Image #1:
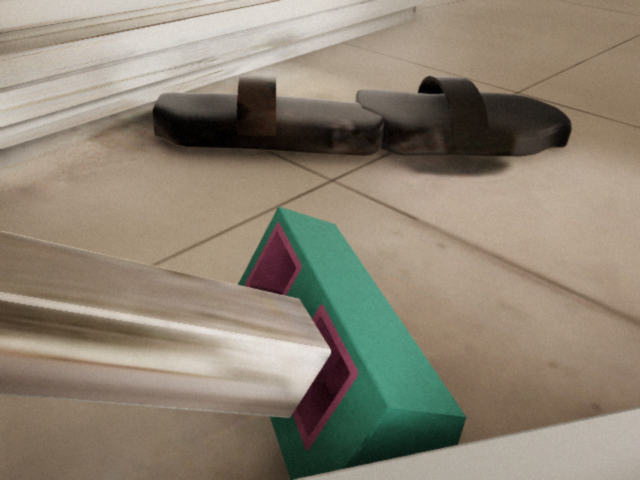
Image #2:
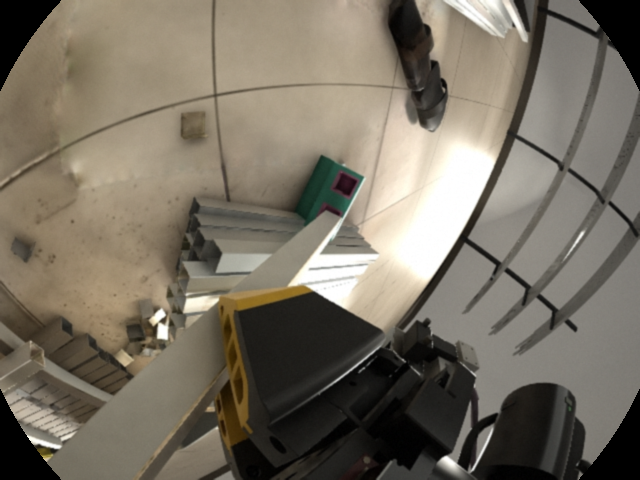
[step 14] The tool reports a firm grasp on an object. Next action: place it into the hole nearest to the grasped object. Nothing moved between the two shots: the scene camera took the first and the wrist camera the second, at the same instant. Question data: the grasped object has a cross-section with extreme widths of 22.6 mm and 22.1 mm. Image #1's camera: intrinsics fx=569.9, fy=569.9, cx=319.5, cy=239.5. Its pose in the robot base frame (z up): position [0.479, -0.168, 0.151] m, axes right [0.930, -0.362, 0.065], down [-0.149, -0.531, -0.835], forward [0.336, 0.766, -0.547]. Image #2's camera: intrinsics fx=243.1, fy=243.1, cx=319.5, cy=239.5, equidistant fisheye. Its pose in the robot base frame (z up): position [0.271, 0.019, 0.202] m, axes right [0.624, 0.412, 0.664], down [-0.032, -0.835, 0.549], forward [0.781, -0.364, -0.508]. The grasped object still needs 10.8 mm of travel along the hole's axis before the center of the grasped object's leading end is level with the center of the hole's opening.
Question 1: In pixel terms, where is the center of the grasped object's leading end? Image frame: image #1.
[293, 356]
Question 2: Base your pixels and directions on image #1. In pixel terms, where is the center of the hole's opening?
[314, 374]
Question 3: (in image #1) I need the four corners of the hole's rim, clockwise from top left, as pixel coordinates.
[320, 315], [350, 373], [308, 438], [284, 375]
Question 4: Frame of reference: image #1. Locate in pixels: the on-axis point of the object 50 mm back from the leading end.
[102, 326]
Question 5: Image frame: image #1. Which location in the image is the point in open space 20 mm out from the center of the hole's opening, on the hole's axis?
[250, 365]
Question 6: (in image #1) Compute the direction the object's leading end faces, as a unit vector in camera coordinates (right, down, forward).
[0.78, 0.24, 0.57]
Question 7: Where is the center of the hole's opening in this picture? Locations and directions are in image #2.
[328, 216]
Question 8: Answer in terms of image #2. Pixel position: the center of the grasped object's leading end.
[330, 221]
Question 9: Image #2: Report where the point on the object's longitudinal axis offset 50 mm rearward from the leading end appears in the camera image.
[320, 232]
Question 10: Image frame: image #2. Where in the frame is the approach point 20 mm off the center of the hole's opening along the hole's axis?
[324, 218]
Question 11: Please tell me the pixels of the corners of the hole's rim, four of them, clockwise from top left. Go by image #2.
[324, 204], [340, 213], [332, 228], [316, 219]
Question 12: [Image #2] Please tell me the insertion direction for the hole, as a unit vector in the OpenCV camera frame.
[0.27, -0.23, 0.94]
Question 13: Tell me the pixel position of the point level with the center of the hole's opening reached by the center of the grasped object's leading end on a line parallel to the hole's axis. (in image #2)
[332, 220]
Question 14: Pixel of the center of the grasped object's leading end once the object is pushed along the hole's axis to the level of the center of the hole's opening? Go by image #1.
[327, 362]
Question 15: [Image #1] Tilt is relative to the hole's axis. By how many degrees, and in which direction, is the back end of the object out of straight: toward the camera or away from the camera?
4°, toward the camera
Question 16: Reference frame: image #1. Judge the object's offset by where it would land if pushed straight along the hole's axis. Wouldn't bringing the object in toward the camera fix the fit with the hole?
No
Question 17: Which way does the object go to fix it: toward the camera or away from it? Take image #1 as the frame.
Away from the camera, 5 mm.
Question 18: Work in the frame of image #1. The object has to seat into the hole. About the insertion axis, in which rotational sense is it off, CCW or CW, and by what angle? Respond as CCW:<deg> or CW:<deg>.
CCW:2
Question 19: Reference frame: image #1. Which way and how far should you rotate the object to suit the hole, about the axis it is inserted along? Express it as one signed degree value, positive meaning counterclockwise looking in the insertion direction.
-2°
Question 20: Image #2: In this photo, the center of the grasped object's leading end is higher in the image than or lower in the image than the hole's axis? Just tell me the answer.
lower
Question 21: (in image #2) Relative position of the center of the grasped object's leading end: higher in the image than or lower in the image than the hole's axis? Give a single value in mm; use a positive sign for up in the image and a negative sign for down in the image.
-4
